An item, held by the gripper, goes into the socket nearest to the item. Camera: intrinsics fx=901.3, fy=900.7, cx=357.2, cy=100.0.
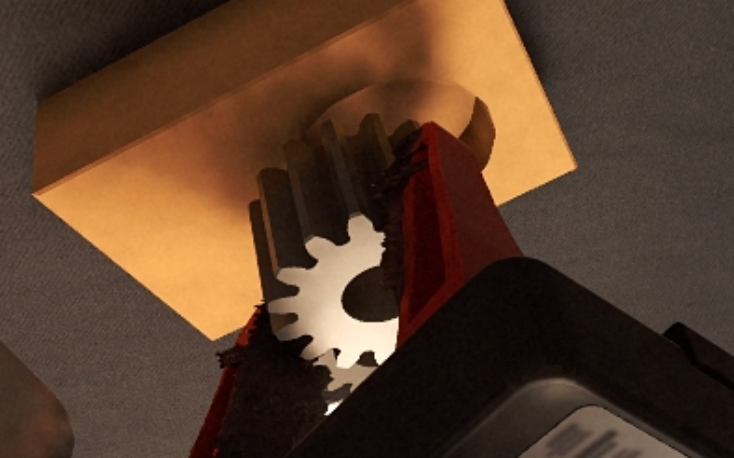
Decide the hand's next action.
Tilt the item's rear end 5 degrees away from the camera, pivoting on its leading end. Shift the item 10.4 mm right and 2.9 mm away from the camera. Then push it straight in.
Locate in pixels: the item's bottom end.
[354, 196]
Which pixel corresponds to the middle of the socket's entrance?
[395, 157]
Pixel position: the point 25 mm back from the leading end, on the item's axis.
[383, 291]
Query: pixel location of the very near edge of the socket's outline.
[374, 84]
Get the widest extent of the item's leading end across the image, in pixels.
211 px
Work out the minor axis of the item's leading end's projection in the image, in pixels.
151 px
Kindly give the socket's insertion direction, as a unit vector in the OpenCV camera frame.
[-0.22, -0.66, 0.72]
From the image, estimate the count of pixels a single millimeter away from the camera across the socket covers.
3.2
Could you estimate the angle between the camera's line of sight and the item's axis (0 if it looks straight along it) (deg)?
45 degrees
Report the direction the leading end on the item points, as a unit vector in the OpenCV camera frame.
[-0.21, -0.59, 0.78]
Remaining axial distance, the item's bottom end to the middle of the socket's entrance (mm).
9.1 mm
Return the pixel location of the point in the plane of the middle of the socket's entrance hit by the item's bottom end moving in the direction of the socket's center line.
[345, 164]
